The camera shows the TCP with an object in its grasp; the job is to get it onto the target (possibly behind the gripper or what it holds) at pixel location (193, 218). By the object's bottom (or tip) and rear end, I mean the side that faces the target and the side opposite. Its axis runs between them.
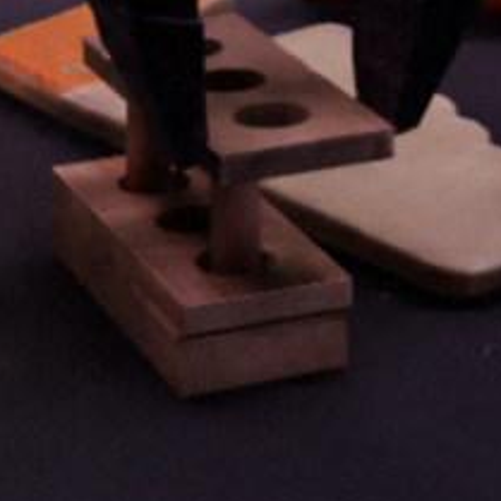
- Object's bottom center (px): (229, 108)
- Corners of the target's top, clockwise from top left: (48, 166), (202, 141), (355, 276), (181, 307)
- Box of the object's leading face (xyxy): [83, 41, 394, 187]
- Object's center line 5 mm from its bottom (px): (228, 79)
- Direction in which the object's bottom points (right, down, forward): [0.06, 0.92, 0.39]
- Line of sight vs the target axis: 68 deg
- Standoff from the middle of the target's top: 22 mm
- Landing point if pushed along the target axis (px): (233, 230)
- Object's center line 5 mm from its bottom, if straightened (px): (228, 79)

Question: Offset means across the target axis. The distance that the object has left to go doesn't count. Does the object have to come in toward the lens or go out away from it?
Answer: out

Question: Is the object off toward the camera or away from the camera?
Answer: toward the camera

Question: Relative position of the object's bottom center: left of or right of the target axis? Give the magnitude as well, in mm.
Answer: 7 mm right

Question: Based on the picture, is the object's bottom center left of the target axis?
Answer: No

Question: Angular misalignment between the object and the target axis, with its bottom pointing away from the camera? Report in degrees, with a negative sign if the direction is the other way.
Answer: -1

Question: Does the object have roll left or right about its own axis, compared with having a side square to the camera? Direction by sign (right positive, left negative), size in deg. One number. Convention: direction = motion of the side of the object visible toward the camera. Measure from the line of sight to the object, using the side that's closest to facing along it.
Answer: +20

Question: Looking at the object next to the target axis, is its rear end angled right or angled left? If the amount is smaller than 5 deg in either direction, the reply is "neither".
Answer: neither
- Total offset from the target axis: 9 mm
